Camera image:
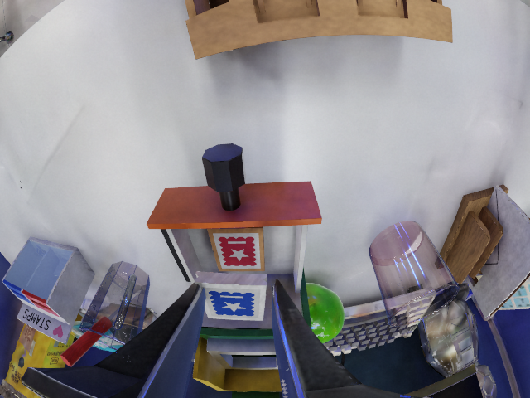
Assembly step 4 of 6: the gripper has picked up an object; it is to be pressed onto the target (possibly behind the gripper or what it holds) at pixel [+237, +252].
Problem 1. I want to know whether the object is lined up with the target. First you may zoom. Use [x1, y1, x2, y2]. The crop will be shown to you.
[140, 150, 310, 320]
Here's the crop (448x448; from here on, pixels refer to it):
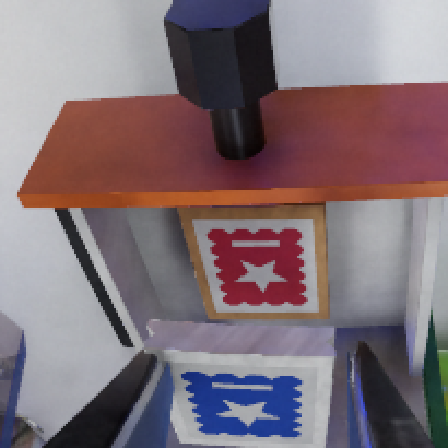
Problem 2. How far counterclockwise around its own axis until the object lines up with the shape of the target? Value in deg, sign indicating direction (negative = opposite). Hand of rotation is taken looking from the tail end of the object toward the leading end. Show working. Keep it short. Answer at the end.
Across its leading end, its midline runs from (167, 376) to (329, 383)
Matched to the target, that would run from (168, 378) to (329, 381)
So it's rolled about 3° clockwise
Answer: 3
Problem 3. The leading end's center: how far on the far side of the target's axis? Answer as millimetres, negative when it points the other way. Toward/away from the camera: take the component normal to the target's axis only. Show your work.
Leading end at (247, 381), target at (258, 269)
Gap along the axis ≈ 32.2 mm
Pushed straight on, it lands at (258, 256)
Its miss has a component of 13.2 px towards the camera
Scale that way ≈ 2.77 px/mm
Offset = 13.2 / 2.77 = 4.8 mm
Answer: -4.8
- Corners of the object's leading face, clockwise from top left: (148, 318), (334, 326), (324, 425), (182, 419)
